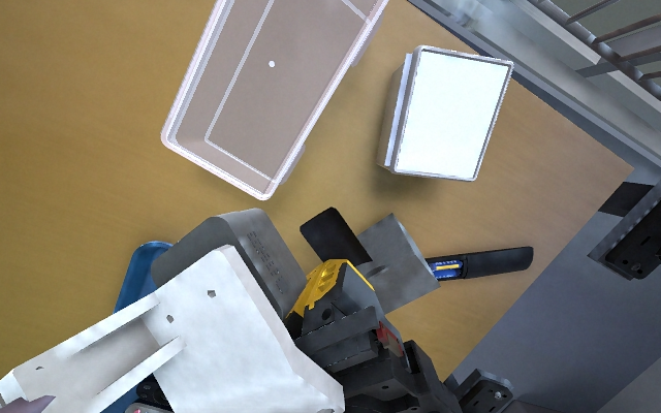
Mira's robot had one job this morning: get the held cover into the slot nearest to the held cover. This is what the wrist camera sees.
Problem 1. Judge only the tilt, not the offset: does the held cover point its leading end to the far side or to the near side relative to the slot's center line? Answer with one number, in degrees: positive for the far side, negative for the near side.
-5
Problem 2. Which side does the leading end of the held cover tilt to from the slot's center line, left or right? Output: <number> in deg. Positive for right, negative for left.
-6
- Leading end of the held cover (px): (354, 268)
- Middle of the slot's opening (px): (371, 273)
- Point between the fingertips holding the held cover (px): (328, 265)
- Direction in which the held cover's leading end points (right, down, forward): [0.57, 0.80, 0.18]
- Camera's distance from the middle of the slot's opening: 19.2 cm
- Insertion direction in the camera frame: [0.64, 0.72, 0.28]
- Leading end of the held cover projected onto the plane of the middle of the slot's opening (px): (364, 279)
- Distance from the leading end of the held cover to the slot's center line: 8.6 mm
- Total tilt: 8°
